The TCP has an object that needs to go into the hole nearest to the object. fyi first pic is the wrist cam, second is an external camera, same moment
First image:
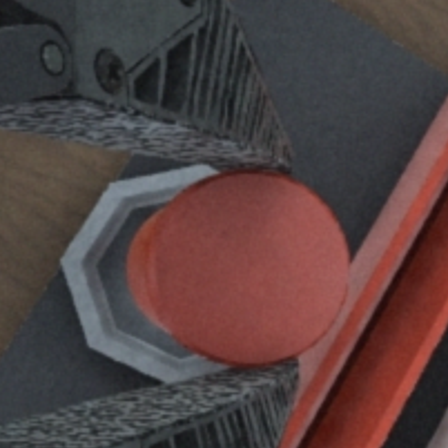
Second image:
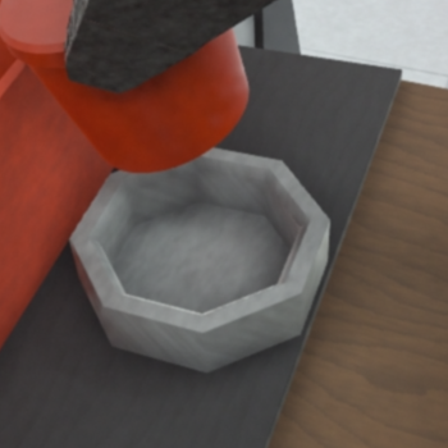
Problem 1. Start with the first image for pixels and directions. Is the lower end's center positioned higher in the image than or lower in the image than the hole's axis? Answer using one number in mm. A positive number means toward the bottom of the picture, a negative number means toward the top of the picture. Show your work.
Lower end at (204, 269), hole at (190, 274)
Gap along the axis ≈ 33.7 mm
Pushed straight in, it lands at (203, 273)
Its miss has a component of 1.3 px toward the top of the picture
Scale that way ≈ 3.85 px/mm
Offset = 1.3 / 3.85 = 0.3 mm
Final answer: -0.3
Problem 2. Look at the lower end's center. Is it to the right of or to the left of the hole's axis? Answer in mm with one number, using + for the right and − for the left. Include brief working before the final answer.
Lower end at (204, 269), hole at (190, 274)
Gap along the axis ≈ 33.7 mm
Pushed straight in, it lands at (203, 273)
Its miss has a component of 12.9 px to the right
Scale that way ≈ 4.24 px/mm
Offset = 12.9 / 4.24 = 3.0 mm
Final answer: 3.0
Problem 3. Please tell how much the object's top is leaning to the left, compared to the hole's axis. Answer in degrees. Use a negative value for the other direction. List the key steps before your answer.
Lower end at (204, 269)
30 mm back along its center line: (250, 268)
If it were straight, that would be at (204, 265)
The difference has a component of 46.4 px to the right
At about 5.4 px/mm, that's 46.4 / 5.4 = 8.6 mm
Its top leans asin(8.6 / 30) = 17° that way, so its lower end points to the left
Final answer: -17
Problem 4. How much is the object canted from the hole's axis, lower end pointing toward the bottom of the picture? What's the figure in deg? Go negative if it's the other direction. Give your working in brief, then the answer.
Lower end at (204, 269)
30 mm back along its center line: (250, 268)
If it were straight, that would be at (204, 265)
The difference has a component of 2.9 px toward the bottom of the picture
At about 4.96 px/mm, that's 2.9 / 4.96 = 0.6 mm
Its top leans asin(0.6 / 30) = 1° that way, so its lower end points toward the top of the picture
Final answer: -1
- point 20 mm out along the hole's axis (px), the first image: (189, 272)
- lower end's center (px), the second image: (171, 113)
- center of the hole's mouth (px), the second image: (197, 229)
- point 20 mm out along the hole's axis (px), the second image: (191, 162)
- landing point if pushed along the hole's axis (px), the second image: (184, 232)
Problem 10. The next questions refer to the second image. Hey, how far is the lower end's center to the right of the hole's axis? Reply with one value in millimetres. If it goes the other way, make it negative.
-3.0
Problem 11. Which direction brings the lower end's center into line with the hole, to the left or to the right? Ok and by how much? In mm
right, 3.0 mm
